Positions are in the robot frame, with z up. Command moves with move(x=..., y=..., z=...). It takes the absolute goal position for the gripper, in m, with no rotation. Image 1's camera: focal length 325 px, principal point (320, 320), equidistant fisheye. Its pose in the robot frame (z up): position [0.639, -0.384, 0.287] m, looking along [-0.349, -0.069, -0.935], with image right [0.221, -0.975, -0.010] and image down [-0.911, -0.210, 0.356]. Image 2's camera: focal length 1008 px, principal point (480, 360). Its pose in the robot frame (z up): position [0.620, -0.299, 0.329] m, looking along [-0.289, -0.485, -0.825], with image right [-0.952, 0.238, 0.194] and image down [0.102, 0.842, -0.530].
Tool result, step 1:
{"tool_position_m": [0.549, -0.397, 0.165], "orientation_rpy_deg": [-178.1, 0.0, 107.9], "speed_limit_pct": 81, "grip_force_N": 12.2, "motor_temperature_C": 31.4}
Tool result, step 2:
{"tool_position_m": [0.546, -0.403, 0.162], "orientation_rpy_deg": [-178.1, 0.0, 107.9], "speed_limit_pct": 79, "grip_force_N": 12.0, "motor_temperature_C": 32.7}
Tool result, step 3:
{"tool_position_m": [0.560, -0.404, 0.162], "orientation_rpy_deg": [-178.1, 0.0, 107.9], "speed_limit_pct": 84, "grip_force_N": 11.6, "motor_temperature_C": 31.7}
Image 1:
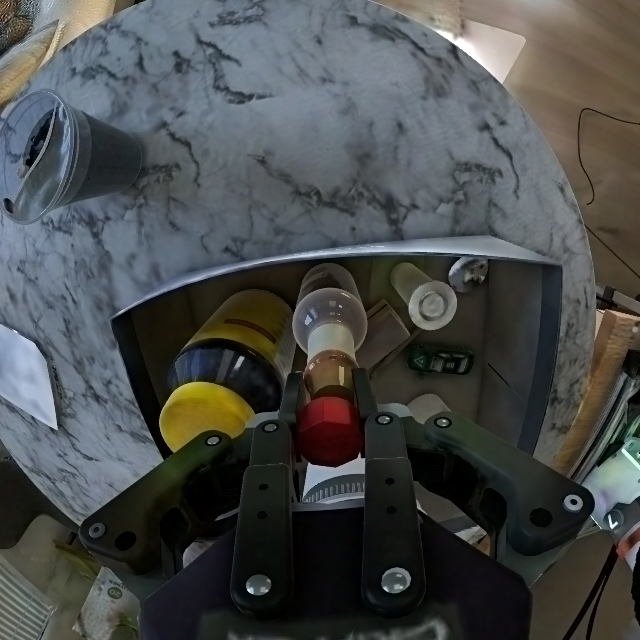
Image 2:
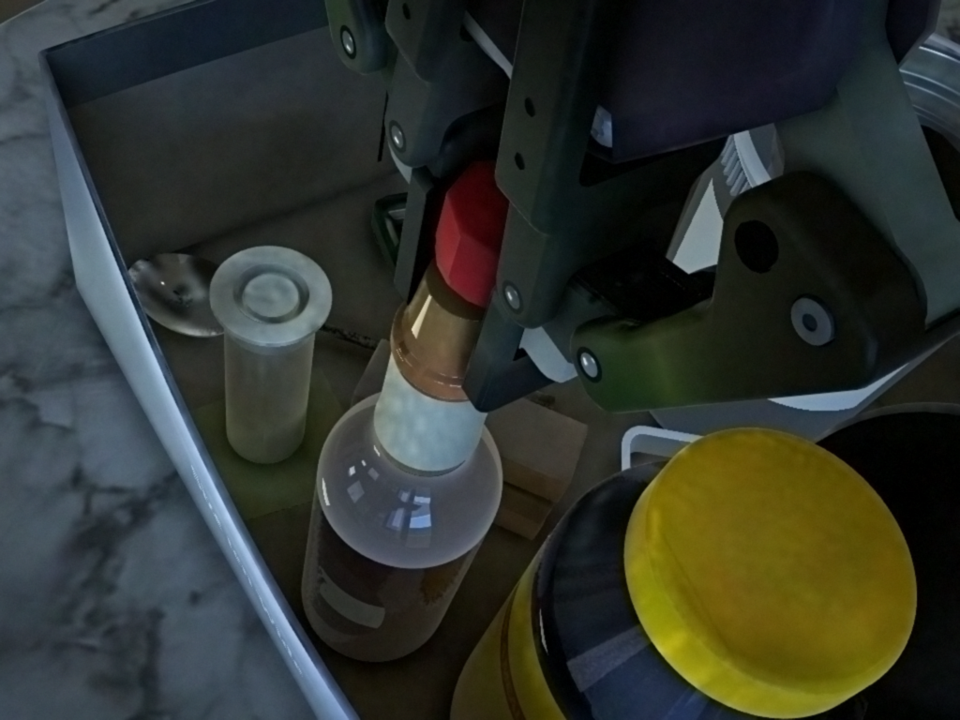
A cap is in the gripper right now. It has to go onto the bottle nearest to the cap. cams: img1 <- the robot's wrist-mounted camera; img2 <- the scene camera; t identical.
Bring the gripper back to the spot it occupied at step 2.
move(x=0.546, y=-0.403, z=0.162)
